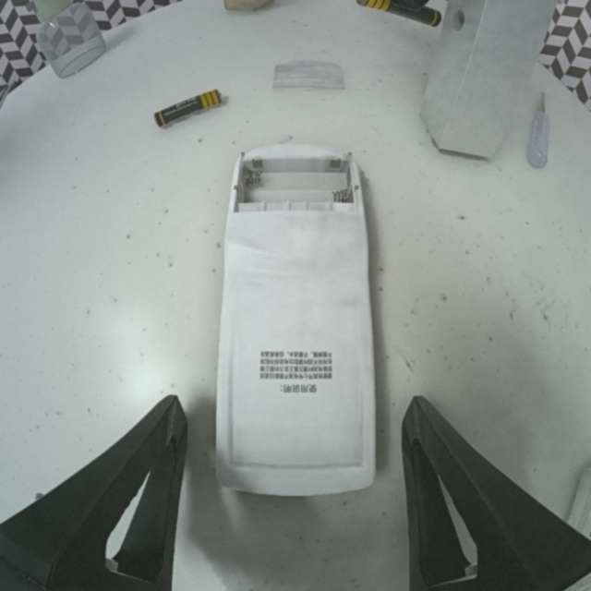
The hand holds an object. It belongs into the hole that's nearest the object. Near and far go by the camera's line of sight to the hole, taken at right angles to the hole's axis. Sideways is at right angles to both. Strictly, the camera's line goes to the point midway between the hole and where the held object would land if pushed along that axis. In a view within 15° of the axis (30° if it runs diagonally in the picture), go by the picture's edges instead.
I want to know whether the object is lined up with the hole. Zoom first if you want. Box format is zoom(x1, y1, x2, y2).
zoom(350, 0, 500, 150)
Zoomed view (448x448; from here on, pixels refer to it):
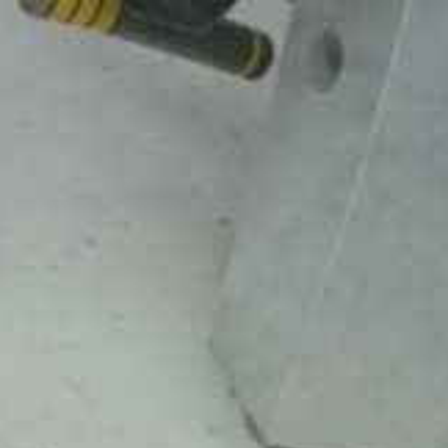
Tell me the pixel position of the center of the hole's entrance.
(324, 61)
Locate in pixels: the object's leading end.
(259, 57)
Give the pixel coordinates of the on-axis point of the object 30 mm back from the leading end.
(106, 7)
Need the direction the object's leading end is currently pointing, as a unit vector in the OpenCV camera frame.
[0.96, -0.15, 0.22]
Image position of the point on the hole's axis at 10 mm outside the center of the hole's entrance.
(270, 45)
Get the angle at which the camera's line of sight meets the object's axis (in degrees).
53°
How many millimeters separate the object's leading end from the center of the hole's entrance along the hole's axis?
9 mm
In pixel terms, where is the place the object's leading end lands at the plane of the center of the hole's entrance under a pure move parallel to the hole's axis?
(304, 70)
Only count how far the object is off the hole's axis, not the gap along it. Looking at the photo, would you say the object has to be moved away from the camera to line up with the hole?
No
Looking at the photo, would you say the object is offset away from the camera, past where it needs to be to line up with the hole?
Yes
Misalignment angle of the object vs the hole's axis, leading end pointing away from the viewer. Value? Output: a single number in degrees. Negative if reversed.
14
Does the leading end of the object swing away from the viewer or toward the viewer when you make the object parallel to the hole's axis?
toward
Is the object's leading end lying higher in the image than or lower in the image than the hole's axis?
lower
